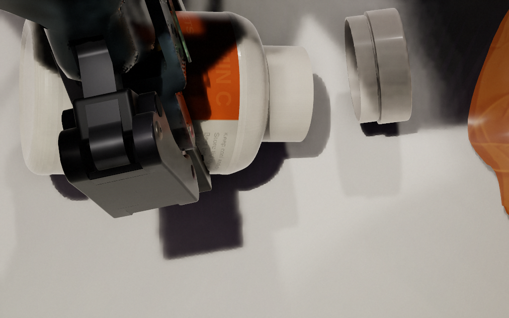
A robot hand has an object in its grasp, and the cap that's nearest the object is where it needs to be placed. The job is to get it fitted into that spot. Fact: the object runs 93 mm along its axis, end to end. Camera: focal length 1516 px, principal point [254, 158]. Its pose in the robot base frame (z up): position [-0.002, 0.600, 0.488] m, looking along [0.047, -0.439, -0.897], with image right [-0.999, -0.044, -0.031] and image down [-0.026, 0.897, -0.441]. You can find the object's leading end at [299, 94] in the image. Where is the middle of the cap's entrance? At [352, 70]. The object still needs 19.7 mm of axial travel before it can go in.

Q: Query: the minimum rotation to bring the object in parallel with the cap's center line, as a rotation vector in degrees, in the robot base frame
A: [-3, 15, 0]

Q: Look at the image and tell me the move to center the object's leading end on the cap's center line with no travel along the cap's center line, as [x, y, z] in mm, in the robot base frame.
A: [1.4, -8.5, -3.6]

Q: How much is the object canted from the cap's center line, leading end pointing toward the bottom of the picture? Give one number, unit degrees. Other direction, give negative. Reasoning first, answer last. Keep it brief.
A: Leading end at [299, 94]
50 mm back along its center line: [156, 92]
If it were straight, that would be at [154, 112]
The difference has a component of 19.6 px toward the top of the picture
At about 2.96 px/mm, that's 19.6 / 2.96 = 6.6 mm
Its rear end leans asin(6.6 / 50) = 8° that way, so its leading end points toward the bottom of the picture
=> 8

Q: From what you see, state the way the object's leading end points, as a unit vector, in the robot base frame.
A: [-0.95, -0.15, -0.26]

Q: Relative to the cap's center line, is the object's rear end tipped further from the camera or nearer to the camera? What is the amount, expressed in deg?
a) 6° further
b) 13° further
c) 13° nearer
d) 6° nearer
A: c

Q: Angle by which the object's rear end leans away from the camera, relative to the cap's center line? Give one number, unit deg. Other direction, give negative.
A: -13

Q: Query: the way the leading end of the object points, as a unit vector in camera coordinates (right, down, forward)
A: [0.97, 0.00, 0.25]

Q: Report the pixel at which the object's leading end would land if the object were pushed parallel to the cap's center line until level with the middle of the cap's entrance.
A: [356, 86]

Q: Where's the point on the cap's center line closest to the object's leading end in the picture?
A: [296, 77]
